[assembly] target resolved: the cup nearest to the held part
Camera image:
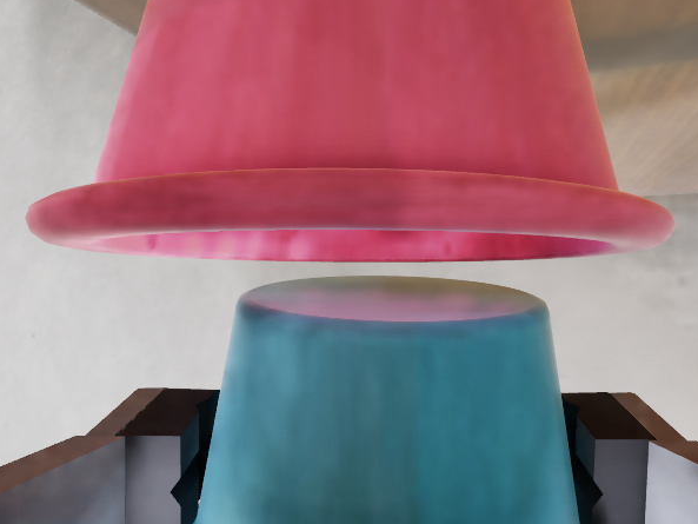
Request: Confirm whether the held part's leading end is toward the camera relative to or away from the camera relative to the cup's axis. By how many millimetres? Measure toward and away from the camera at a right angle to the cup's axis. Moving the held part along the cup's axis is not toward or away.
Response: Can't tell exactly from this view: somewhere between 25 mm away and 36 mm away. I'd look again from closer, or from another side.
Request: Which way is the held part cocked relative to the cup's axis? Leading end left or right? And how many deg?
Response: Right, 1.1°
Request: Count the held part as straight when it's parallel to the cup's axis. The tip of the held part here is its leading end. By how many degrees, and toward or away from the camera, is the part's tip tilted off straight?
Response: 6.4 degrees, toward the camera.
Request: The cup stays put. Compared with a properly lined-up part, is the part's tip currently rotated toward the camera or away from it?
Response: The tip is rotated 6.4° toward the camera.
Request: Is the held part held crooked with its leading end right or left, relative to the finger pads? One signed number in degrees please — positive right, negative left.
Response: 0.2
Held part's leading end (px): [392, 291]
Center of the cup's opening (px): [364, 253]
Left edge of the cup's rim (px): [136, 253]
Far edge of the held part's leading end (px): [390, 275]
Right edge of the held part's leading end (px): [538, 293]
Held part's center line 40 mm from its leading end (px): [388, 513]
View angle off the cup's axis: 87.2°
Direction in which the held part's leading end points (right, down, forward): [0.02, -1.00, 0.10]
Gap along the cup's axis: 6 mm
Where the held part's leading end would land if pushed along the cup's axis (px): [392, 260]
